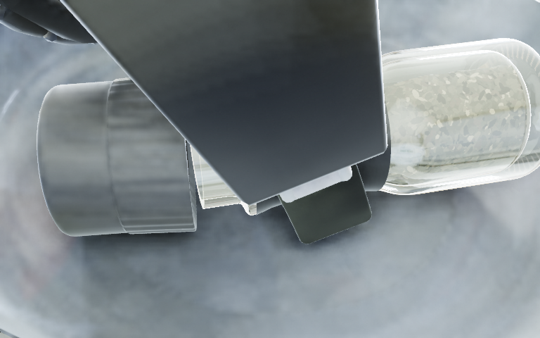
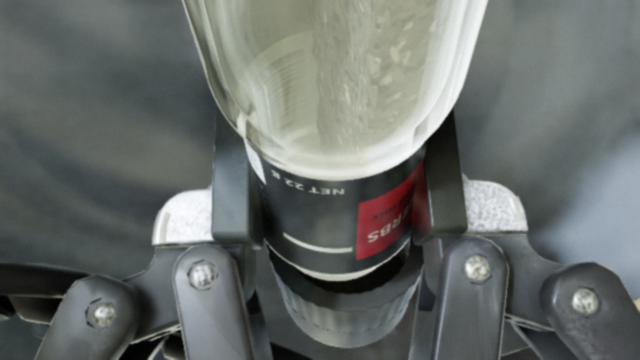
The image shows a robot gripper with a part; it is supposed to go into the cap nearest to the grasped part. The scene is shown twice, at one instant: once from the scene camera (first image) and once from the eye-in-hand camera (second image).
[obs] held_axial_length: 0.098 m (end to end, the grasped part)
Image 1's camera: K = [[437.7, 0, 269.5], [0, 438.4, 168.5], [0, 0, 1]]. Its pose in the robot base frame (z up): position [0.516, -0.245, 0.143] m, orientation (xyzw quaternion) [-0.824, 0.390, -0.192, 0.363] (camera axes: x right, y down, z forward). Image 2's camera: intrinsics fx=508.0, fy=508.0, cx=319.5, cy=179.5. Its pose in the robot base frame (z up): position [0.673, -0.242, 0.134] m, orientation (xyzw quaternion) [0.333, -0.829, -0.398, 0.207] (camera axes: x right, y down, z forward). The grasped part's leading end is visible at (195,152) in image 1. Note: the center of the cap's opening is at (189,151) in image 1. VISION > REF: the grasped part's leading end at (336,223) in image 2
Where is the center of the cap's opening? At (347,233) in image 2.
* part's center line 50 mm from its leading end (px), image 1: (361,129)
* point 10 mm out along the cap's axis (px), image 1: (225,149)
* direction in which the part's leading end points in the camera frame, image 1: [-0.99, 0.14, -0.09]
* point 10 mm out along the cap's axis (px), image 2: (348,213)
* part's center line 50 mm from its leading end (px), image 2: (336,99)
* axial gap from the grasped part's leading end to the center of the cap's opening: 1.4 mm
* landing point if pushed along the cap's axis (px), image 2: (336,226)
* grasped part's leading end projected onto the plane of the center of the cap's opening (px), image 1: (190,152)
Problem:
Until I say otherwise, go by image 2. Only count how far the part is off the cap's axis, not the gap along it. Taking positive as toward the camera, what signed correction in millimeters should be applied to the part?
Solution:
+2.3 mm
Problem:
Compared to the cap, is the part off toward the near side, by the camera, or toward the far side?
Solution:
Toward the far side, 2.3 mm.
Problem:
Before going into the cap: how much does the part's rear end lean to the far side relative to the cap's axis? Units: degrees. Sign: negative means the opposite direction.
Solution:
-4
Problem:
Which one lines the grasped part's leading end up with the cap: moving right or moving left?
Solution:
right
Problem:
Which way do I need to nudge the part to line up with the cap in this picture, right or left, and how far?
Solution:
Right, 3.1 mm
